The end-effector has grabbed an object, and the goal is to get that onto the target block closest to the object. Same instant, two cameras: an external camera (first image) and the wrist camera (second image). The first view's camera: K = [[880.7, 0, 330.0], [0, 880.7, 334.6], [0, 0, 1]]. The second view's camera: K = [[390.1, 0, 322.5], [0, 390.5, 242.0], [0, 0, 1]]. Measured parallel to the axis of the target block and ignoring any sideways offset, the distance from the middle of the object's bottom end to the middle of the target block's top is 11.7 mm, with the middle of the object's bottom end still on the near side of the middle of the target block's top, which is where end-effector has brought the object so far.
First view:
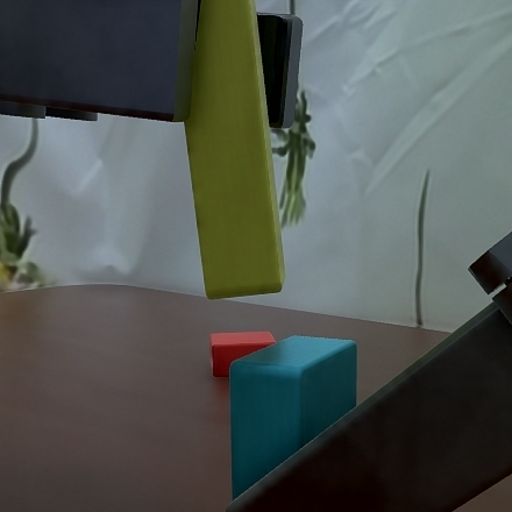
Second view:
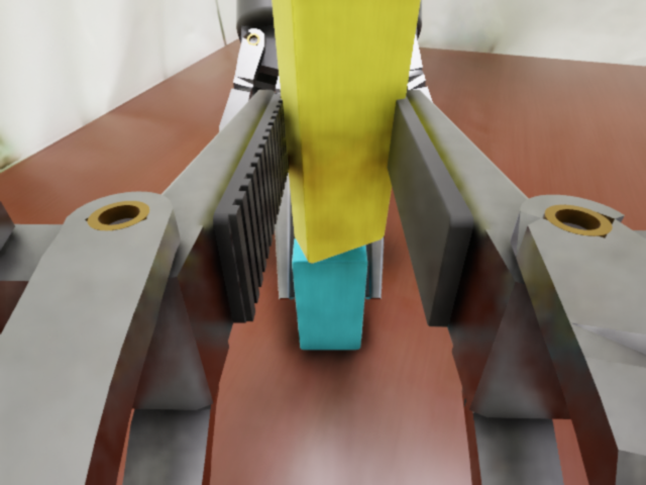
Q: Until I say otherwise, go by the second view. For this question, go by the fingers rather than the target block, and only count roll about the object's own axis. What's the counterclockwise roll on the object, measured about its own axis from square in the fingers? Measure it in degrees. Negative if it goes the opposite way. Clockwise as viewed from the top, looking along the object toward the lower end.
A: 25

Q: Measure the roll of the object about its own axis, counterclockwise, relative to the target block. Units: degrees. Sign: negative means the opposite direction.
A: 24

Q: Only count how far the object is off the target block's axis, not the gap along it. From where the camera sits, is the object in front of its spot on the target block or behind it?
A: in front

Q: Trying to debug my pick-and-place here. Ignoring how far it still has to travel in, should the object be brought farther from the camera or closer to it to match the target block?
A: Farther
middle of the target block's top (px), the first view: (296, 349)
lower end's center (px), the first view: (249, 289)
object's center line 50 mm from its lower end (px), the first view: (216, 12)
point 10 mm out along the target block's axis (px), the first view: (296, 297)
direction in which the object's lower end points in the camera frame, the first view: [0.10, 0.98, 0.16]
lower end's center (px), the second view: (339, 238)
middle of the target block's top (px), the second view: (329, 247)
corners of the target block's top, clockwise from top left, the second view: (293, 235), (364, 234), (367, 260), (291, 261)
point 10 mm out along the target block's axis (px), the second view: (329, 227)
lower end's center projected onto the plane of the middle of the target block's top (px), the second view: (339, 262)
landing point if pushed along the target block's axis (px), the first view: (250, 349)

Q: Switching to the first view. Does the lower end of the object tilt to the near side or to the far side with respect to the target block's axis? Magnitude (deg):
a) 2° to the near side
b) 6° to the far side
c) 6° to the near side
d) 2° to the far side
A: a

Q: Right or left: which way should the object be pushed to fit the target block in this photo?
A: It should be pushed to the right.

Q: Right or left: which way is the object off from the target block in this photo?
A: It's off to the left.
